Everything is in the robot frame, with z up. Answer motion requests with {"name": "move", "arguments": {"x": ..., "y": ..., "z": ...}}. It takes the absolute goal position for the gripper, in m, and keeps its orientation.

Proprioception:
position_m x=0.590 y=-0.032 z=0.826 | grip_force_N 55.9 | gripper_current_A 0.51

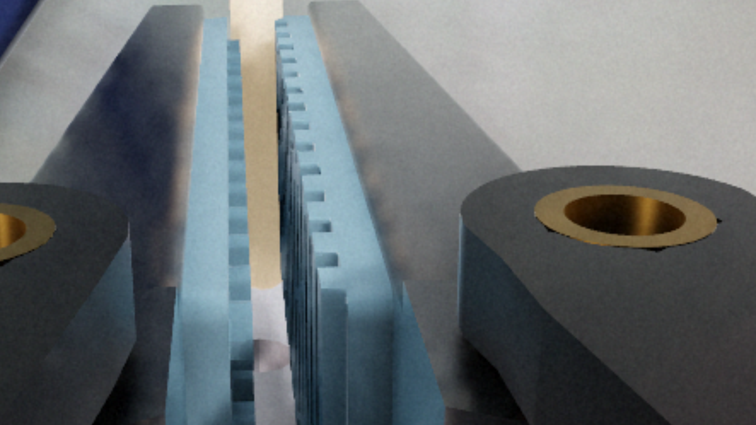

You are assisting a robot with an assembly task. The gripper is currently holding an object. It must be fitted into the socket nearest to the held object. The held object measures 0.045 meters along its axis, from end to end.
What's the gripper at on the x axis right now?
0.590 m
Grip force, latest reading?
55.9 N
